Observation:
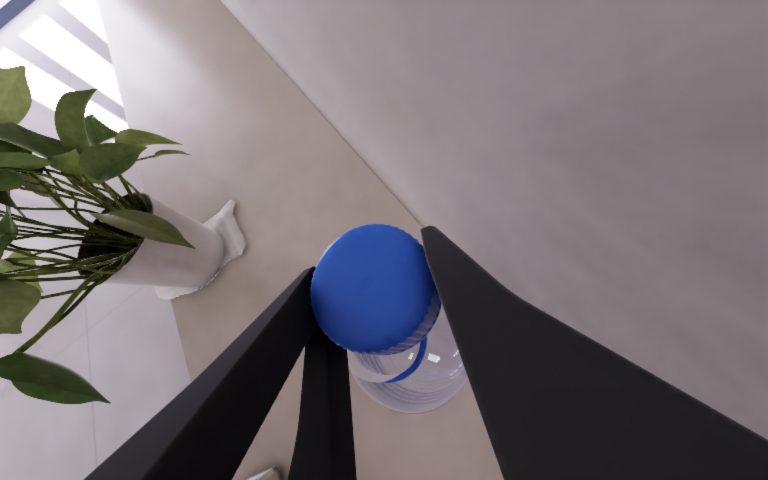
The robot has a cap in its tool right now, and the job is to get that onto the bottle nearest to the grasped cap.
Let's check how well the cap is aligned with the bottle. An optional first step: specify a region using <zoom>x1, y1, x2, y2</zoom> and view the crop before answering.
<zoom>280, 160, 540, 420</zoom>
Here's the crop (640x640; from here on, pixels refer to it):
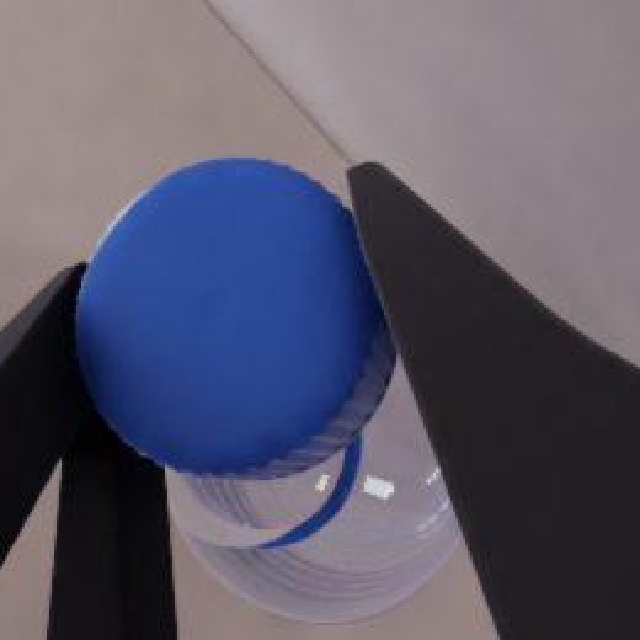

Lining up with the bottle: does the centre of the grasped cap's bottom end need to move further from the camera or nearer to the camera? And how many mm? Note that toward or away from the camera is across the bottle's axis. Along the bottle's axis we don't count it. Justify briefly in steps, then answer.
Leading end at (256, 326), bottle at (235, 437)
Gap along the axis ≈ 19.7 mm
Pushed straight on, it lands at (297, 346)
Its miss has a component of 46.5 px nearer to the camera
Scale that way ≈ 7.31 px/mm
Offset = 46.5 / 7.31 = 6.4 mm
So: further, 6.4 mm

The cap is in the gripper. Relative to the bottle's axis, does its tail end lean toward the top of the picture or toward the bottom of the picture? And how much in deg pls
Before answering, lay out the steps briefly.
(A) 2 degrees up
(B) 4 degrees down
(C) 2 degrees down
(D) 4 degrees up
Leading end at (256, 326)
10 mm back along its center line: (224, 305)
If it were straight, that would be at (226, 310)
The difference has a component of 4.6 px toward the top of the picture
At about 11.08 px/mm, that's 4.6 / 11.08 = 0.4 mm
Its tail end leans asin(0.4 / 10) = 2° that way, so its leading end points toward the bottom of the picture
So: A

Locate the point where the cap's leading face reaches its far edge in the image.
(134, 308)

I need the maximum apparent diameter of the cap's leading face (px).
287 px

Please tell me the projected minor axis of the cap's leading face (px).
266 px

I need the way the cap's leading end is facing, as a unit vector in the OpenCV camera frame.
[0.30, 0.37, 0.88]

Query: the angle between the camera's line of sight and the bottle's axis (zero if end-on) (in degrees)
18 degrees

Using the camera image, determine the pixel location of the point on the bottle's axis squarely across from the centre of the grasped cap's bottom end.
(177, 440)
